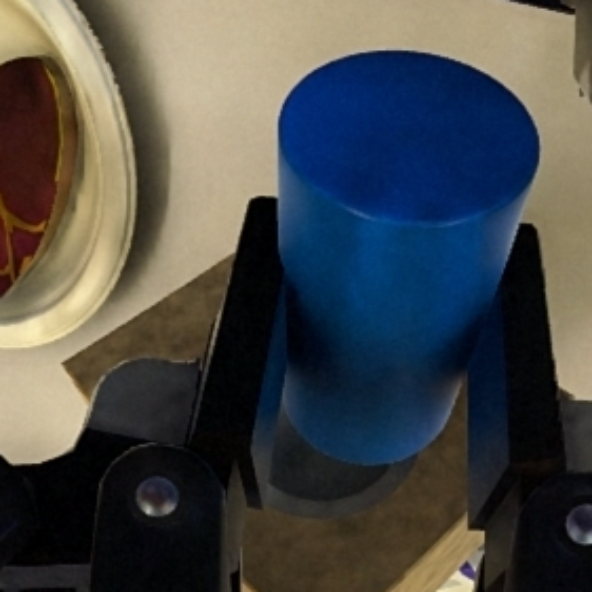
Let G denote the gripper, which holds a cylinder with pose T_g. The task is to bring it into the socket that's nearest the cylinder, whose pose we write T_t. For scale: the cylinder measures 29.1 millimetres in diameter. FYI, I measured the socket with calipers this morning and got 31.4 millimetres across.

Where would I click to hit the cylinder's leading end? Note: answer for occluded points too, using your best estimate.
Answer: [367, 389]

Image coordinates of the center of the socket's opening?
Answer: [321, 430]

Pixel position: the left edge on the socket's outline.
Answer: [243, 436]

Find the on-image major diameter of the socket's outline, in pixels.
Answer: 157 px

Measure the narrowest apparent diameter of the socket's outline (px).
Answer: 133 px

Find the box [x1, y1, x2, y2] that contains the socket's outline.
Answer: [243, 366, 401, 501]

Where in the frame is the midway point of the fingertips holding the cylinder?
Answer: [388, 249]

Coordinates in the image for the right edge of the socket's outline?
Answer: [400, 422]

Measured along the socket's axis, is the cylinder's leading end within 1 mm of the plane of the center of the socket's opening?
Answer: no

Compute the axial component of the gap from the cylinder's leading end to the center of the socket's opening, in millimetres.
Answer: 25 mm

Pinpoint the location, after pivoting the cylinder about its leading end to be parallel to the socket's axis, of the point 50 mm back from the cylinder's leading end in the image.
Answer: [355, 177]

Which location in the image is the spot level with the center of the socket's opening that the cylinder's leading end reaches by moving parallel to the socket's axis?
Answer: [371, 449]

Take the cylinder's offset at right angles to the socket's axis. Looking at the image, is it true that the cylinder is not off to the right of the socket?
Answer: No

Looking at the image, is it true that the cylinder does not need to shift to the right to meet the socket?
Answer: Yes

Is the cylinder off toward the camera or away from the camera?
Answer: toward the camera

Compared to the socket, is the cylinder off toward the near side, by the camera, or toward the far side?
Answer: Toward the near side, 5 mm.

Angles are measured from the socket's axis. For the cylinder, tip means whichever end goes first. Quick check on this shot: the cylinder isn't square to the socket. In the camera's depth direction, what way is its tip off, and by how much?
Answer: Away from the camera, 2.4°

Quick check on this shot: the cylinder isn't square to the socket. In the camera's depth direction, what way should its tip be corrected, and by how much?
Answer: Toward the camera, 2.4°

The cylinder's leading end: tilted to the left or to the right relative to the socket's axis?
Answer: left

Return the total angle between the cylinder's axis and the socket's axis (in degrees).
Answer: 6.2°
